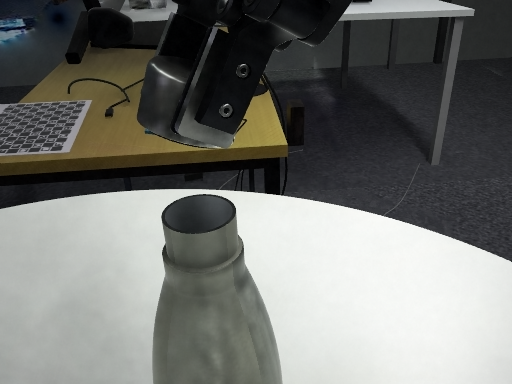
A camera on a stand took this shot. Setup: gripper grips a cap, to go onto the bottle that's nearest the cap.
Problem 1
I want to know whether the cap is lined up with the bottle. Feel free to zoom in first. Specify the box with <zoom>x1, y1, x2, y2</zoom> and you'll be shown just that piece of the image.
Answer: <zoom>120, 80, 320, 280</zoom>
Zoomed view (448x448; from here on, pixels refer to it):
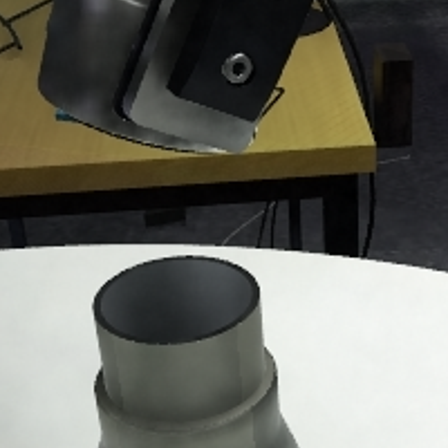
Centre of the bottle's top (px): [176, 296]
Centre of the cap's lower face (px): [146, 117]
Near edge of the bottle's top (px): [182, 344]
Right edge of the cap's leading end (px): [250, 141]
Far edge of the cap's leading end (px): [139, 88]
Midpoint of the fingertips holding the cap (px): [126, 97]
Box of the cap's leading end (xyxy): [36, 80, 251, 159]
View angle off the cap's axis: 74.6°
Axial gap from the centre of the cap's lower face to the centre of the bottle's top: 35 mm
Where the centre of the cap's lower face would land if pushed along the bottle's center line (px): [165, 283]

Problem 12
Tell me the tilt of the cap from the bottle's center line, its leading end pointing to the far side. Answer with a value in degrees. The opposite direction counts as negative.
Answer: -5.9

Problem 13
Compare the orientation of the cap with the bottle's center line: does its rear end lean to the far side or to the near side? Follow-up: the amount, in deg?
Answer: Far side, 5.9°

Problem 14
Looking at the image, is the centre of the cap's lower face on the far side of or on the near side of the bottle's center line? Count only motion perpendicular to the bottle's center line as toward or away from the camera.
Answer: Far side

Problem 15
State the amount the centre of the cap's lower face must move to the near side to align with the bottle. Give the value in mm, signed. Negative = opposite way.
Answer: 5

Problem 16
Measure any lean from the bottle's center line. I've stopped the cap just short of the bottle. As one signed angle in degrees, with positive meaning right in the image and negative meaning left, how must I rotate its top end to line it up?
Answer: -19.4°

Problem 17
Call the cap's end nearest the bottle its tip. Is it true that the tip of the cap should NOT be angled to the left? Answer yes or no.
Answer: yes
